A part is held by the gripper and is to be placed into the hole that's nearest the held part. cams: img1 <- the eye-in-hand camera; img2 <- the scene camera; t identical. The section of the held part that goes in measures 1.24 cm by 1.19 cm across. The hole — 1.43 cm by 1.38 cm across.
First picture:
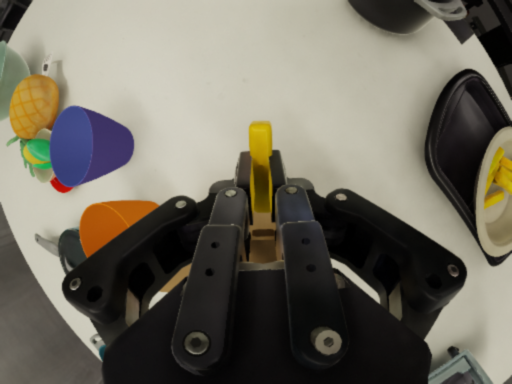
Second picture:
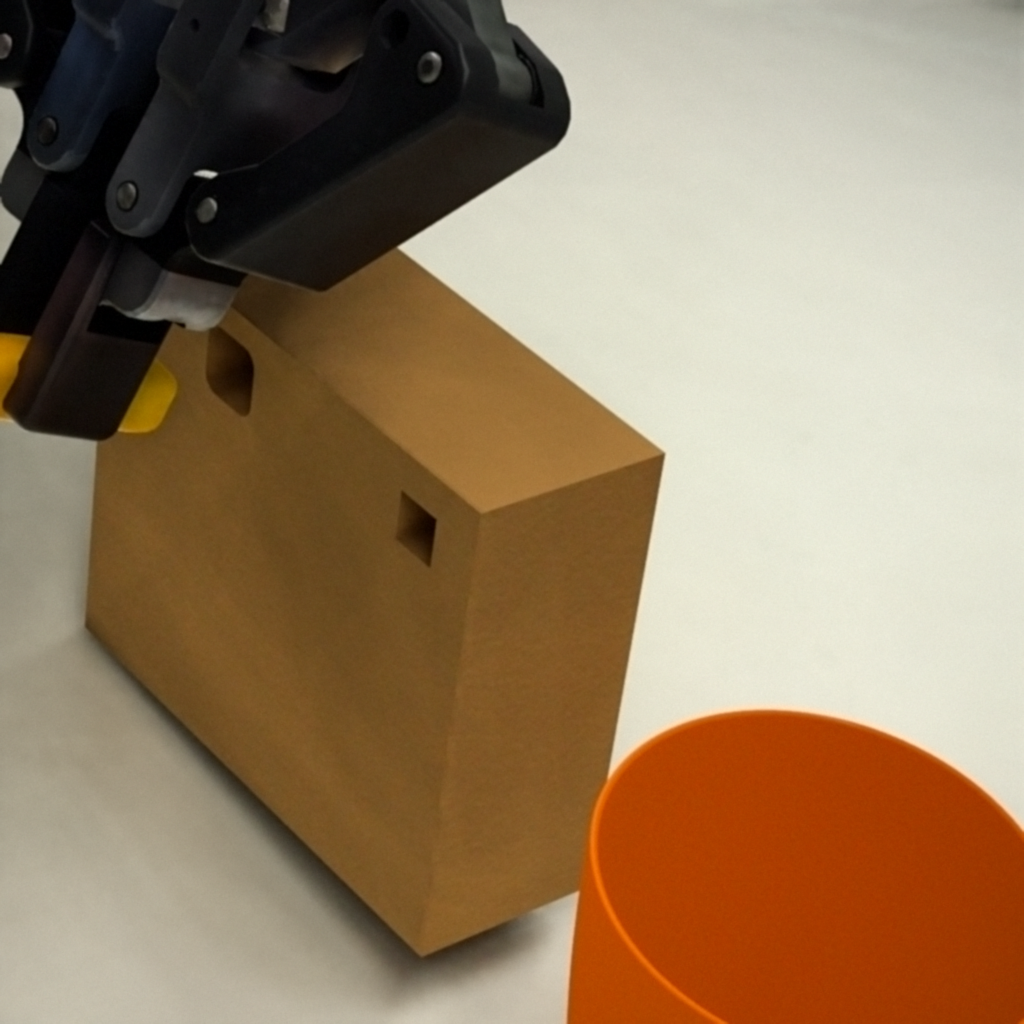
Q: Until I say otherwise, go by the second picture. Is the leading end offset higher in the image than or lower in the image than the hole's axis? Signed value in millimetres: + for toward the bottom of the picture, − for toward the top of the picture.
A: 0.2

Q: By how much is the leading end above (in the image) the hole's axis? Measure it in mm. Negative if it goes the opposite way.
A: -0.2

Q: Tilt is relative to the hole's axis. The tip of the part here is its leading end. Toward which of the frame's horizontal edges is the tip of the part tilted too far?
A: Toward the bottom edge

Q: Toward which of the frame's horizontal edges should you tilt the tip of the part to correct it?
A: Toward the top edge

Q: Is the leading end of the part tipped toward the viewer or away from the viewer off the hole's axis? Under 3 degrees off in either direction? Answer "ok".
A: away

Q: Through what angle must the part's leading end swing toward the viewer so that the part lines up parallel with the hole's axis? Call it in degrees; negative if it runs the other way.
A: 15

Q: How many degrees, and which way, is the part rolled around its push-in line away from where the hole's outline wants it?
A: 6° clockwise.

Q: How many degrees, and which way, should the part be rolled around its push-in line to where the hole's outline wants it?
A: 6° counterclockwise.

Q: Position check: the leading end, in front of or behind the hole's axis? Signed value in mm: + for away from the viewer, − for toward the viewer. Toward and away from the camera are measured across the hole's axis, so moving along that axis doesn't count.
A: 0.3
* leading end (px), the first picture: [263, 209]
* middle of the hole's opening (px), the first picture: [263, 232]
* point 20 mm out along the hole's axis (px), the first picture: [263, 201]
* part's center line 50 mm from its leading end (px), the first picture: [260, 128]
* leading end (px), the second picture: [156, 392]
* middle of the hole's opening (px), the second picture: [229, 370]
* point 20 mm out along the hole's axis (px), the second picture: [133, 398]
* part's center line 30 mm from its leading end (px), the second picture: [22, 378]
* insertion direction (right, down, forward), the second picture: [0.78, -0.26, 0.57]
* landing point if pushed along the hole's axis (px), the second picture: [229, 372]
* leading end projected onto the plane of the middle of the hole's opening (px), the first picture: [263, 232]
